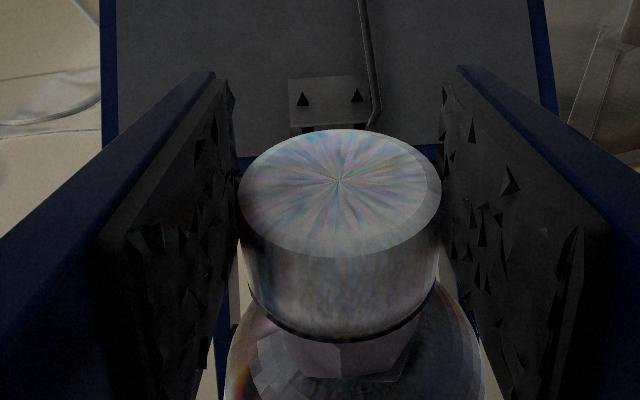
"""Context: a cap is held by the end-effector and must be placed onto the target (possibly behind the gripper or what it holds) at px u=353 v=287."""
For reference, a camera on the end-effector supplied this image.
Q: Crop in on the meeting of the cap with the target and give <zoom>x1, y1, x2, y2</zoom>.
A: <zoom>150, 20, 530, 400</zoom>
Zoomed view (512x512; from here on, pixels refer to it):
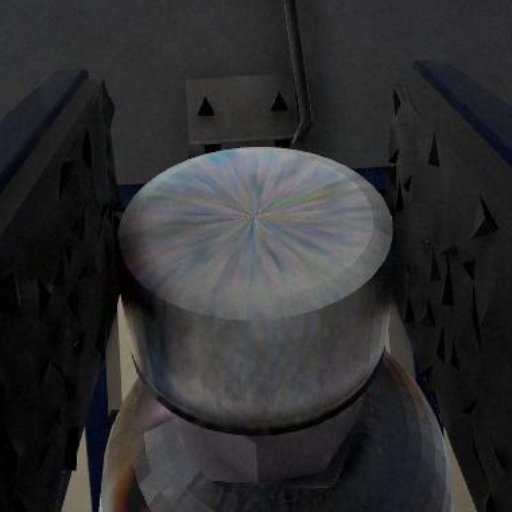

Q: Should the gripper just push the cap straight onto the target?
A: No. Tilt the cap's tail end 11 degrees toward the camera, pivoting on its leading end. Shift the cap 2 mm right and 6 mm away from the camera. Then push it straight on.

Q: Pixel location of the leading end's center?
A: (257, 330)

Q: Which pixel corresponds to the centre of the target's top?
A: (273, 360)

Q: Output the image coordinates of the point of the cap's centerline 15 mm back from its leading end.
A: (253, 239)

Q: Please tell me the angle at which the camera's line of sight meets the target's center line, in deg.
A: 30 degrees

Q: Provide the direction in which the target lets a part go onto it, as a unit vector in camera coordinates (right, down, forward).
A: [0.04, 0.62, 0.78]

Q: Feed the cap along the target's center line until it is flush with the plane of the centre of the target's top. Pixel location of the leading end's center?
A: (258, 397)
